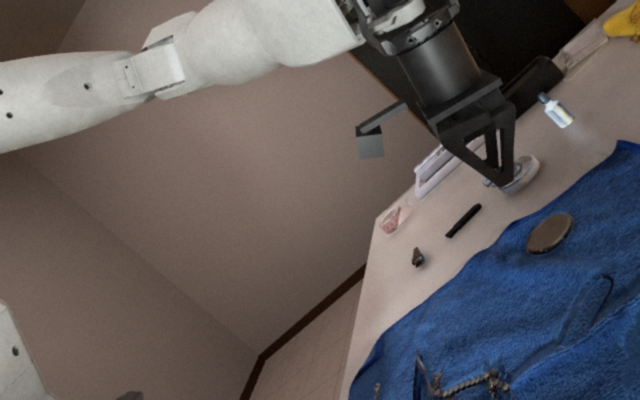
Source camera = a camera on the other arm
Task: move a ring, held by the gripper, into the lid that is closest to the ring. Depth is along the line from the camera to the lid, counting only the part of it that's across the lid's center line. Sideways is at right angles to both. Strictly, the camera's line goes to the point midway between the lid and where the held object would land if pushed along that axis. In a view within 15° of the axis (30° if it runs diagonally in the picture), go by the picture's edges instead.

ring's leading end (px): (503, 176)
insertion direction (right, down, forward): [0.74, 0.67, 0.13]
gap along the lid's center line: 13.1 mm
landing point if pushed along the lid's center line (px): (512, 185)
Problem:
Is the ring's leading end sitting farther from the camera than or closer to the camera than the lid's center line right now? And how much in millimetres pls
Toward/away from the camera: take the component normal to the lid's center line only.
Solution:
Hard to tell from this view: probably between 30.0 mm closer and 18.0 mm closer. I'd look again from closer, or from another side.
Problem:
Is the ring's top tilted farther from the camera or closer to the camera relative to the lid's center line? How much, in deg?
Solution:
closer, 6 degrees
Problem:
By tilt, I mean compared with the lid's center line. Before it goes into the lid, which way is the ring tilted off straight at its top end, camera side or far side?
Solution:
Camera side
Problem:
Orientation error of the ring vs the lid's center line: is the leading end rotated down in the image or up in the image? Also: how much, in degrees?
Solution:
down, 14 degrees
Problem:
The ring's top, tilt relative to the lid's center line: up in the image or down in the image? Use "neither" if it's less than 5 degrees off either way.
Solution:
up
